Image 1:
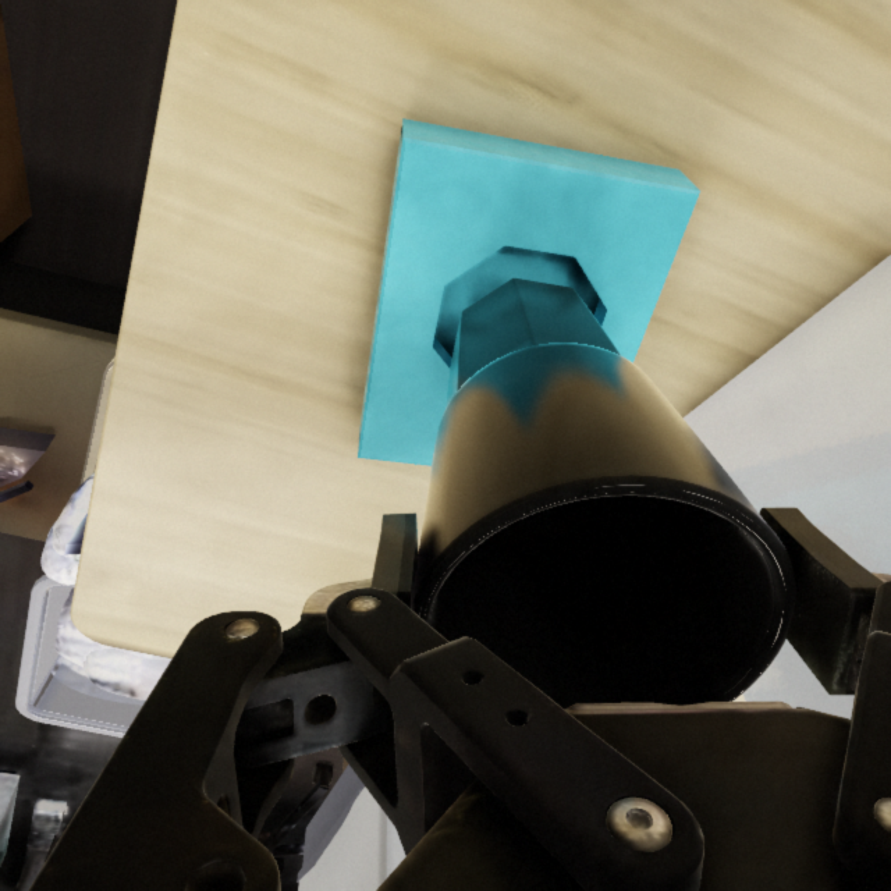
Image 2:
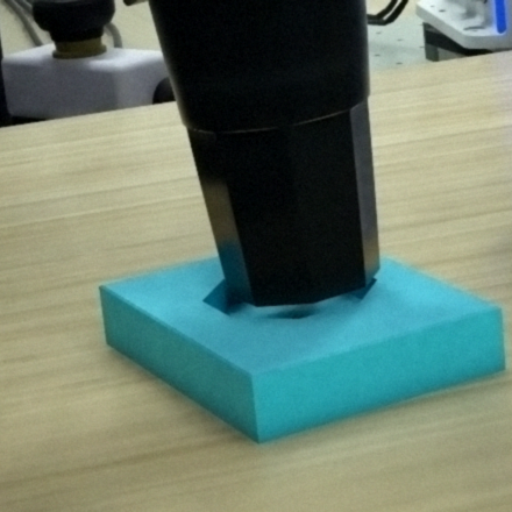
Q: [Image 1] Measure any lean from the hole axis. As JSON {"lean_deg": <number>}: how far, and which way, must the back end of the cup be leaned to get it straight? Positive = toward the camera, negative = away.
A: {"lean_deg": -4}

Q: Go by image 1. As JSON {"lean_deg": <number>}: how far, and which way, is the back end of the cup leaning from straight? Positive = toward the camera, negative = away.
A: {"lean_deg": 4}

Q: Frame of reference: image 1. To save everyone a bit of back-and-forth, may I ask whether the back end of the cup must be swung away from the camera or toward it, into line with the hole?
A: Away

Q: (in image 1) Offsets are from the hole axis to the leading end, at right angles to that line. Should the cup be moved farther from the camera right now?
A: No

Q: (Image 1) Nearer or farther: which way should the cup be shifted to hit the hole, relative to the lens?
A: Nearer
